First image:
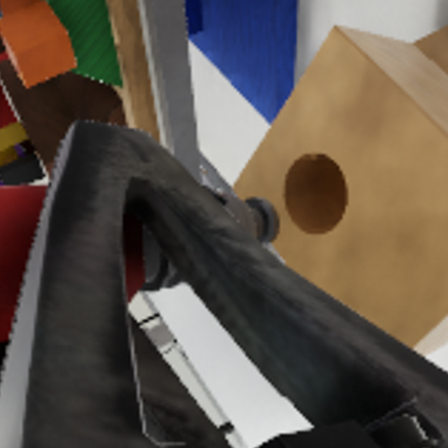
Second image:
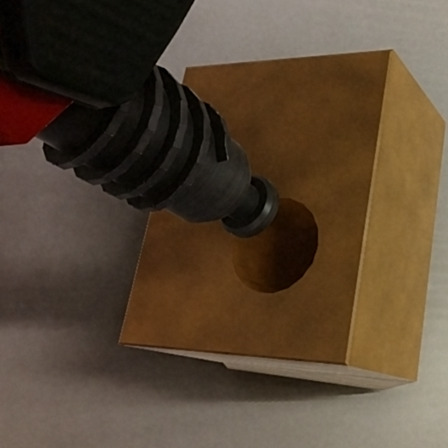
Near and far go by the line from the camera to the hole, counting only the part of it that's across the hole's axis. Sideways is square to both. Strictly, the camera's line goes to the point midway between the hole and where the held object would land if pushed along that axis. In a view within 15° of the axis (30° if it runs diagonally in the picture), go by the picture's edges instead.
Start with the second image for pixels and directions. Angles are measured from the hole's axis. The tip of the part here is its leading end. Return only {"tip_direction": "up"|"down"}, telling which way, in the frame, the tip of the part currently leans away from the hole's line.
{"tip_direction": "down"}
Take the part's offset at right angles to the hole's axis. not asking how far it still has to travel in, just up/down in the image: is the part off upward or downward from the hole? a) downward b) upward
b
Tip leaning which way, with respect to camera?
Toward the camera.
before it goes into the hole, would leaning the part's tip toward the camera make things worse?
yes
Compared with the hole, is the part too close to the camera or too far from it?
Too close
